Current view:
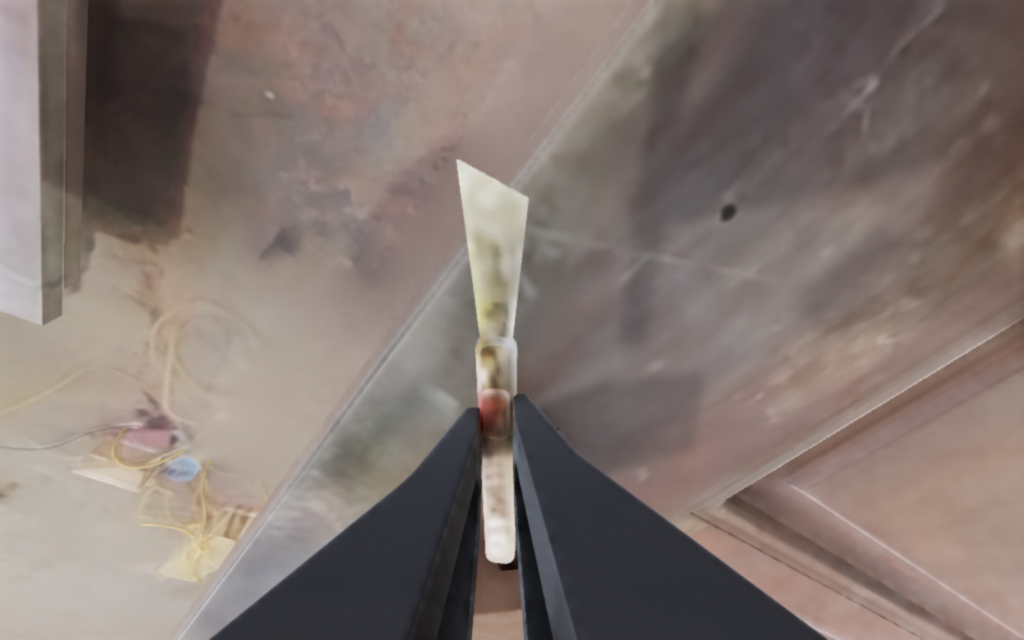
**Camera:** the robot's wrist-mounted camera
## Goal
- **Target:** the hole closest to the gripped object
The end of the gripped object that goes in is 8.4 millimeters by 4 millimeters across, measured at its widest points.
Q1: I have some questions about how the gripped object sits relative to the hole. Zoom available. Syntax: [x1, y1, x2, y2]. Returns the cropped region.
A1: [420, 450, 610, 640]
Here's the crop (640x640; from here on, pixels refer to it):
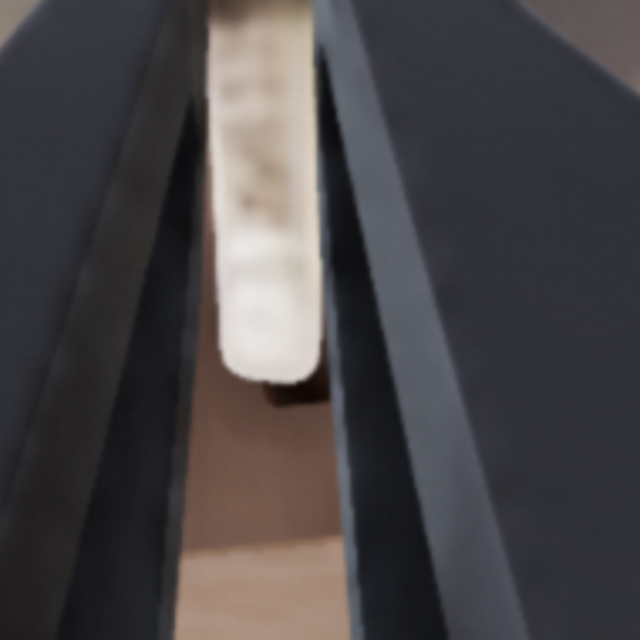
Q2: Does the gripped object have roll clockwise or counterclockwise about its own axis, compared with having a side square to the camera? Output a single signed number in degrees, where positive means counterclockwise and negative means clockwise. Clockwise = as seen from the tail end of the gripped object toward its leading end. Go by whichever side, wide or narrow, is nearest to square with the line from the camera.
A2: -9
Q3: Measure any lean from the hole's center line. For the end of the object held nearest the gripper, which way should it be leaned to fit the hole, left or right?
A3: left
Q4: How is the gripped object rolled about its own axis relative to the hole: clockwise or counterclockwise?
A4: clockwise
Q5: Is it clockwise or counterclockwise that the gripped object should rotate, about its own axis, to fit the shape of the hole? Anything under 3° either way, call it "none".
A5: counterclockwise
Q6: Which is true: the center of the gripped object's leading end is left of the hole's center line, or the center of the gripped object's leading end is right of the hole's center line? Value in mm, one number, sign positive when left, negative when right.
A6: 3.5
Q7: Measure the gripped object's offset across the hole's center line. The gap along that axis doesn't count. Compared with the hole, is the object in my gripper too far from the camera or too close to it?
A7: It's too close to the camera.
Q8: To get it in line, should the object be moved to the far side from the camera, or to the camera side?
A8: To the far side from the camera, 8.4 mm.
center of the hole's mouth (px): (313, 373)
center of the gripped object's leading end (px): (271, 364)
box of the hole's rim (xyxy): [263, 340, 364, 407]
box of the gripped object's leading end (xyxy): [227, 339, 314, 389]
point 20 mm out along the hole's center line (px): (284, 257)
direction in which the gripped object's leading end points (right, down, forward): [0.00, 0.88, 0.48]
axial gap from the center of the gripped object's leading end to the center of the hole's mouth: 19.3 mm
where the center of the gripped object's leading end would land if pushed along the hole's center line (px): (301, 473)
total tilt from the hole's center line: 8°
